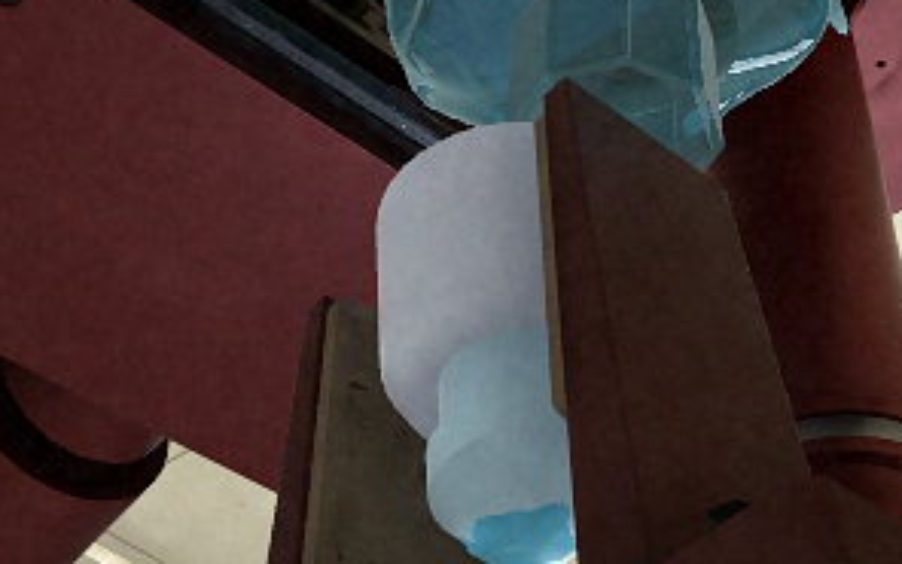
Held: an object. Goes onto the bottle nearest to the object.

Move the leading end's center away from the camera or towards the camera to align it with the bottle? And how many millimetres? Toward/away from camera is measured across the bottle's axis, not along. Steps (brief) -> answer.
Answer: Leading end at [512, 225], bottle at [615, 139]
Gap along the axis ≈ 11.8 mm
Pushed straight on, it lands at [516, 153]
Its miss has a component of 16.6 px away from the camera
Scale that way ≈ 6.11 px/mm
Offset = 16.6 / 6.11 = 2.7 mm
=> towards, 2.7 mm
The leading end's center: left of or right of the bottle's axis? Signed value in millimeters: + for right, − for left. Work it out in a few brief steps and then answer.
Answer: Leading end at [512, 225], bottle at [615, 139]
Gap along the axis ≈ 11.8 mm
Pushed straight on, it lands at [516, 153]
Its miss has a component of 98.0 px left
Scale that way ≈ 8.42 px/mm
Offset = 98.0 / 8.42 = 11.6 mm
=> -11.6
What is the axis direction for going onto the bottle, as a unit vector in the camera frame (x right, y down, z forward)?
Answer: [0.06, -0.65, 0.76]
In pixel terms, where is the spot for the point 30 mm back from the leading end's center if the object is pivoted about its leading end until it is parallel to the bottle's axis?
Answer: [500, 447]
